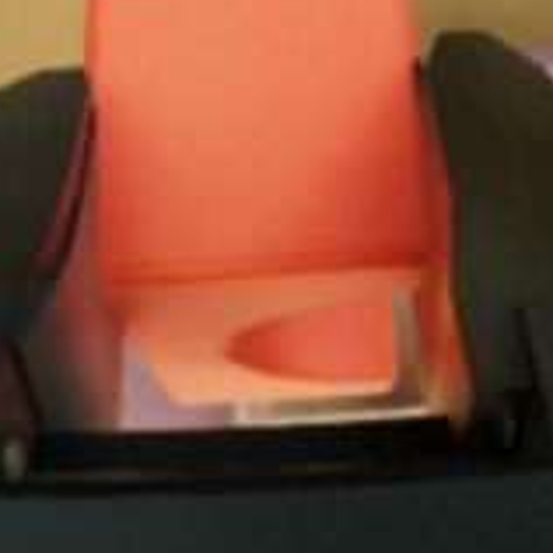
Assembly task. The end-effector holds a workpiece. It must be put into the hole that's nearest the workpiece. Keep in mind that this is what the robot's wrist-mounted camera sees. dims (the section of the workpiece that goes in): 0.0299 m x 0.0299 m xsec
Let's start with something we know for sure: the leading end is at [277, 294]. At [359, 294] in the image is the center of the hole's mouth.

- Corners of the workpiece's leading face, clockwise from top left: [168, 201], [375, 186], [394, 393], [172, 407]
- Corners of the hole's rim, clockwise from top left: [240, 198], [465, 171], [489, 400], [247, 421]
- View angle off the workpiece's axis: 16.2°
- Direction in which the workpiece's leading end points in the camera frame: [0.10, 0.36, 0.93]
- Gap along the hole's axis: 7.9 mm
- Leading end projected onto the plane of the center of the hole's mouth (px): [288, 309]
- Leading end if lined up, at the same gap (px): [352, 279]

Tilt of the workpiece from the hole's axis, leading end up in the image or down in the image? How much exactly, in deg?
0.0°

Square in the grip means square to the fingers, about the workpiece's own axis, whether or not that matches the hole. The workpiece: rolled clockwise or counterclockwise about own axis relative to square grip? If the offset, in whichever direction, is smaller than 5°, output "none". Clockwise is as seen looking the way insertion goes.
none

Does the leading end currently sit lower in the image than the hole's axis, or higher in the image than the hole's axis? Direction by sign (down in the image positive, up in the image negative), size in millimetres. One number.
1.3

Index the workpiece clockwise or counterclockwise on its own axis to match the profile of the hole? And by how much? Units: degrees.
Clockwise, 0.7°

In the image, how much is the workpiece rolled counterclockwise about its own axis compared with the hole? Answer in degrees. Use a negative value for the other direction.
0.7

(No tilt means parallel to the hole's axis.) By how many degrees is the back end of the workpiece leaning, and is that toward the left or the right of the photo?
8.9°, toward the right.
